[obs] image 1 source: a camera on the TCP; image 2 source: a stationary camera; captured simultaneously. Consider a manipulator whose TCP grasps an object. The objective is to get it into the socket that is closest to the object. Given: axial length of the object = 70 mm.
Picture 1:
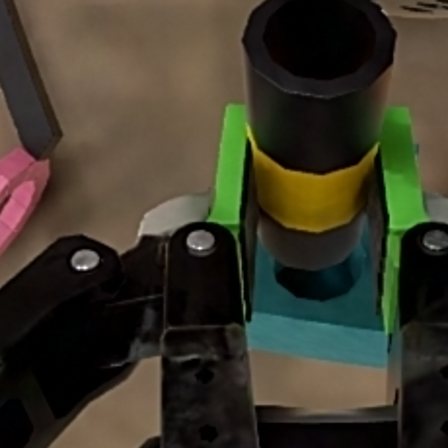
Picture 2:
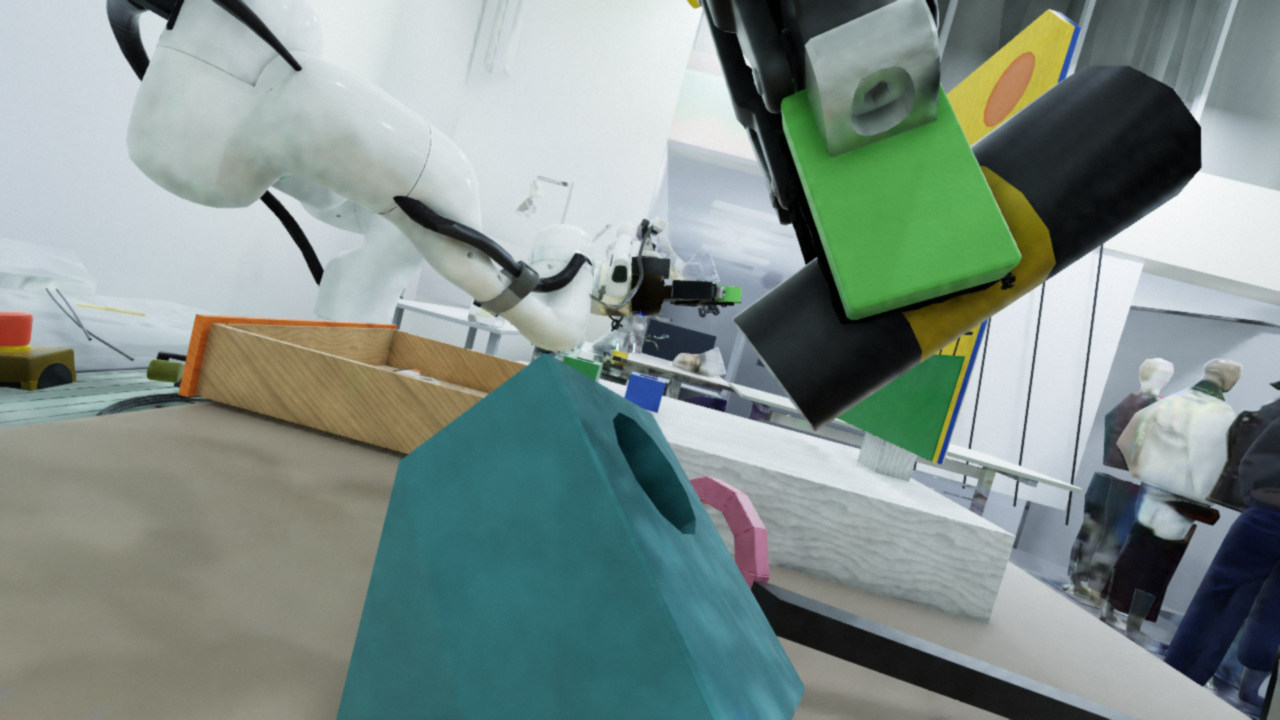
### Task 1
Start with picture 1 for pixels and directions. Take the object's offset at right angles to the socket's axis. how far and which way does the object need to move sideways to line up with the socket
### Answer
2.6 mm right
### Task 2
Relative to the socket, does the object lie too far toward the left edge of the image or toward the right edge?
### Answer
It lies too far toward the left edge.
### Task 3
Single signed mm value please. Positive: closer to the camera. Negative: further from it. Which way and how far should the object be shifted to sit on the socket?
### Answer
-3.9
